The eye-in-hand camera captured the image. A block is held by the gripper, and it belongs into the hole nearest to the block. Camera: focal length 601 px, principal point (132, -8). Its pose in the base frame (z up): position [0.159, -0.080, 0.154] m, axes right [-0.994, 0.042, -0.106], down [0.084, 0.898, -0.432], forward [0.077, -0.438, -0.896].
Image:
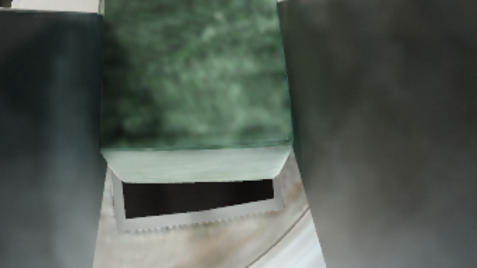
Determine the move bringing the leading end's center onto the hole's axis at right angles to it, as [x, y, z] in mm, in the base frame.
[1.9, 3.1, 0.0]
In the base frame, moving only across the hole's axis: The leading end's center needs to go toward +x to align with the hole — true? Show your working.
Move to the right ≈ -1.8 mm, along [-1.00, 0.04, 0.00]
Move toward the bottom of the picture ≈ 3.1 mm, along [0.04, 1.00, 0.00]
x: -1.8 × -1.0 + 3.1 × 0.04 = 1.9 mm
So: Yes
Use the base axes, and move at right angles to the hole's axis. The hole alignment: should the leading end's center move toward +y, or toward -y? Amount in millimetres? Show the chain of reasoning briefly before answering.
Move to the right ≈ -1.8 mm, along [-1.00, 0.04, 0.00]
Move toward the bottom of the picture ≈ 3.1 mm, along [0.04, 1.00, 0.00]
y: -1.8 × 0.04 + 3.1 × 1.0 = 3.0 mm
So: +y, 3.0 mm
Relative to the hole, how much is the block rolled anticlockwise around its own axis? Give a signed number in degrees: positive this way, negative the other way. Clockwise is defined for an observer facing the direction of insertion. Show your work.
Across its leading end, its midline runs from (120, 110) to (269, 104)
Matched to the hole, that would run from (121, 119) to (268, 94)
So it's rolled about 8° clockwise
So: -8
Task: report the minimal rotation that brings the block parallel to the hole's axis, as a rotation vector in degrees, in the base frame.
[-1, -1, 0]
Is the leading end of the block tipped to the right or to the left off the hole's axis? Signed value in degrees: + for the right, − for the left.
+1
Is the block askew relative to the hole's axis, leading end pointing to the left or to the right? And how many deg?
Right, 1 deg
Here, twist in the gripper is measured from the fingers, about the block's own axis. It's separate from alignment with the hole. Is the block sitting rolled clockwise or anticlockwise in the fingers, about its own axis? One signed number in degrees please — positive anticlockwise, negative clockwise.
-1
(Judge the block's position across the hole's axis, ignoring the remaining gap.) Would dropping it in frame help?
Yes
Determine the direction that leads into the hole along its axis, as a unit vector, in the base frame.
[0.00, 0.00, -1.00]
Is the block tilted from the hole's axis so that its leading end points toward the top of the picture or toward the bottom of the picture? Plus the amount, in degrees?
Down, 1 deg
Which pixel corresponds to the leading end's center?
(194, 107)
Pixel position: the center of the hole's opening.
(187, 141)
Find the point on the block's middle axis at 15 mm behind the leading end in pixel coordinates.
(191, 83)
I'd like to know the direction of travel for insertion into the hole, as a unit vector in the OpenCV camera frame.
[0.11, 0.43, 0.90]
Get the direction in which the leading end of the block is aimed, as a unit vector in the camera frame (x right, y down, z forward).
[0.12, 0.45, 0.88]
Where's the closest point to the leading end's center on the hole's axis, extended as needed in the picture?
(185, 123)
